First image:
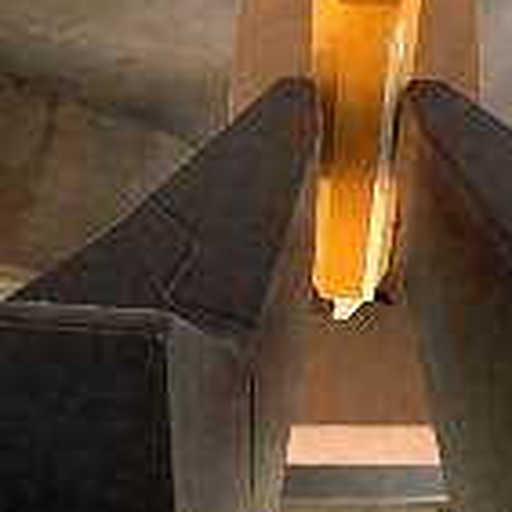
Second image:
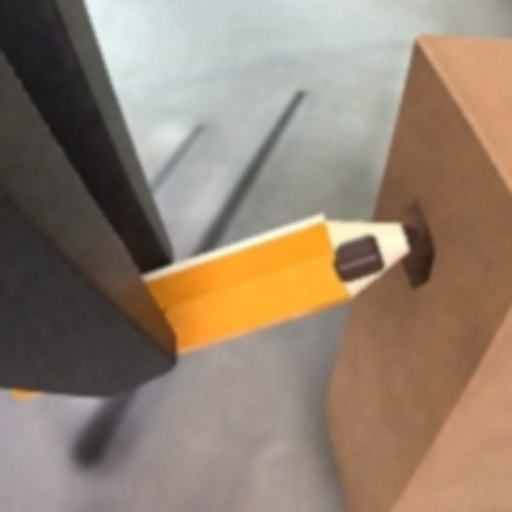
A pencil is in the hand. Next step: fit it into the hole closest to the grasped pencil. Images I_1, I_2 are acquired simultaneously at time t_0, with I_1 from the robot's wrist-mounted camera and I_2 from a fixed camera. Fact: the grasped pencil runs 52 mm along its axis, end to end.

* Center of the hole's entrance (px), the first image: [377, 267]
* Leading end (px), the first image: [339, 320]
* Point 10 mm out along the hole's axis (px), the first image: [384, 243]
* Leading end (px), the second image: [426, 230]
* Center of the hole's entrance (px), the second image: [415, 245]
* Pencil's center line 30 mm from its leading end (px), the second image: [172, 314]
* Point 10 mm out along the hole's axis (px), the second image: [336, 250]
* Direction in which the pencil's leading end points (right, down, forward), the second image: [0.94, -0.32, -0.09]
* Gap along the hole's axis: 2.1 mm
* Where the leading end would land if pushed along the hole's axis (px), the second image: [444, 228]
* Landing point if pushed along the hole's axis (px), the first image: [338, 324]
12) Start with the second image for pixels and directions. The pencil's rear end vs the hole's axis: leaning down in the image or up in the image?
Down
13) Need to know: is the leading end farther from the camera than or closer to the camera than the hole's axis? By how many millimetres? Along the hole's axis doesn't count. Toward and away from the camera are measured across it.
Closer, 9.0 mm
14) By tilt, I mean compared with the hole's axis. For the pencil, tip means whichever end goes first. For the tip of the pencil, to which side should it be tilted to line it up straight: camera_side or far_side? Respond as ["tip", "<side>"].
["tip", "far_side"]
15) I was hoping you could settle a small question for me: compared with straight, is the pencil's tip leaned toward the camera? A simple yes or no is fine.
Yes
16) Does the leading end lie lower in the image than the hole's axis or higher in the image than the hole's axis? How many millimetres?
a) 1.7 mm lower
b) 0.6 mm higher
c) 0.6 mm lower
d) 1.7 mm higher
d
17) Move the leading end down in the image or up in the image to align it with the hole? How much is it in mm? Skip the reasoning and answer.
Down, 1.7 mm
